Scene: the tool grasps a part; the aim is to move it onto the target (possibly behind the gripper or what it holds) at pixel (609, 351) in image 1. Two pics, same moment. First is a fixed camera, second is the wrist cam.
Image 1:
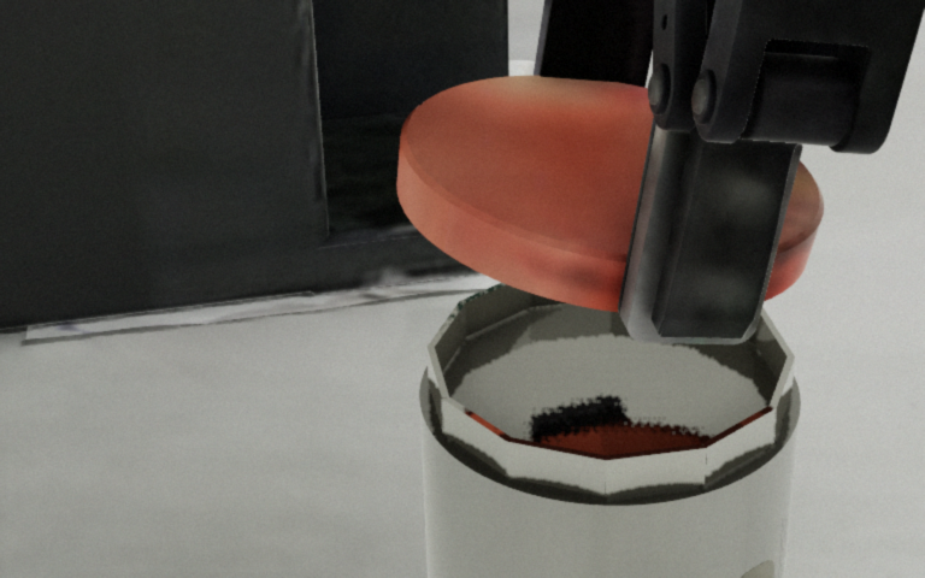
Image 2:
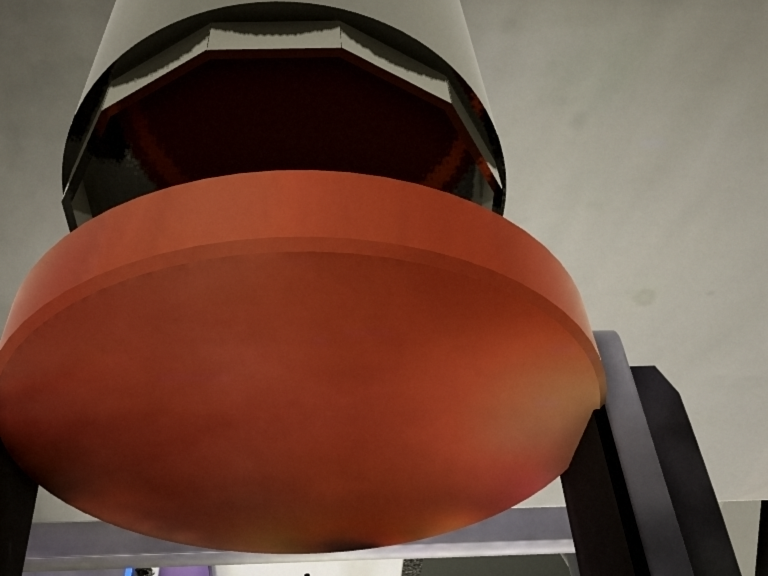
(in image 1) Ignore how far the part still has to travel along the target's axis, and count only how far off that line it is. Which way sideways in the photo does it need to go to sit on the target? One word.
right
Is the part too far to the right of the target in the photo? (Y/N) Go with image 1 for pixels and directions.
N
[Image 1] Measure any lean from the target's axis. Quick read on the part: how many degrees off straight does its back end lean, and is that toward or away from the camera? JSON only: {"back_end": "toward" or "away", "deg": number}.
{"back_end": "away", "deg": 2}
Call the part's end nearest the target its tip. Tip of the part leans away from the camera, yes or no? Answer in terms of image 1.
No
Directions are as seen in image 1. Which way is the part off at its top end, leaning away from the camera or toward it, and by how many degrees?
Away from the camera, 2°
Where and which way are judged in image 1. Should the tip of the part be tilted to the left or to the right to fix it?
The tip should be tilted to the right.
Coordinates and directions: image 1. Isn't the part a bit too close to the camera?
No
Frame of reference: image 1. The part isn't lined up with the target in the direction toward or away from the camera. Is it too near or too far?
Too far
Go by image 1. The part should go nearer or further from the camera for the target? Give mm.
Nearer, 2.5 mm.
